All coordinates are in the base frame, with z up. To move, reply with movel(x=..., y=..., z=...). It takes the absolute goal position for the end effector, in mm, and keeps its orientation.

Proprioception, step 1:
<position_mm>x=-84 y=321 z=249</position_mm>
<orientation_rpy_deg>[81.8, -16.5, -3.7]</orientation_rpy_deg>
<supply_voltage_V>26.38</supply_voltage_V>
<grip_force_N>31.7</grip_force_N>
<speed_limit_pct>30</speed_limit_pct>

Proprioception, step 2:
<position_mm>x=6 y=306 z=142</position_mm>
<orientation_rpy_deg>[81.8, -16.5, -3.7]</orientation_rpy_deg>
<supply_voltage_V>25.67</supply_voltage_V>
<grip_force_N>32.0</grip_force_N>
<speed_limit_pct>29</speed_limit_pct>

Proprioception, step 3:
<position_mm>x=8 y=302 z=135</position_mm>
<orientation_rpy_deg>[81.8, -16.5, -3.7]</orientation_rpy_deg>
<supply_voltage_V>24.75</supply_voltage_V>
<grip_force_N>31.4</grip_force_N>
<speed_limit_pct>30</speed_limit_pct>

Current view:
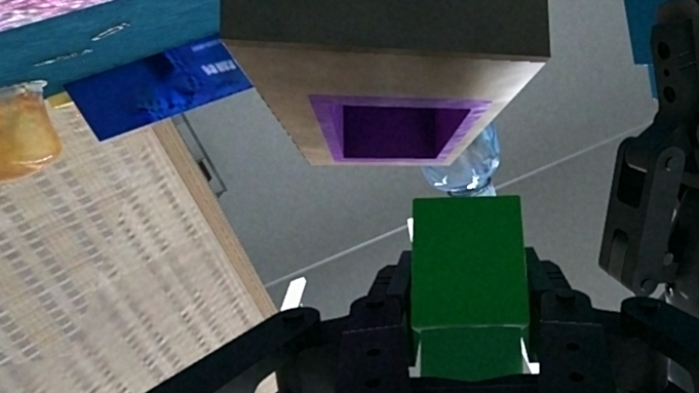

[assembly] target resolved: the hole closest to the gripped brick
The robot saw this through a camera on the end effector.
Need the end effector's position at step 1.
x=-84 y=321 z=249

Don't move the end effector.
movel(x=8, y=302, z=135)

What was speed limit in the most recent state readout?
30%
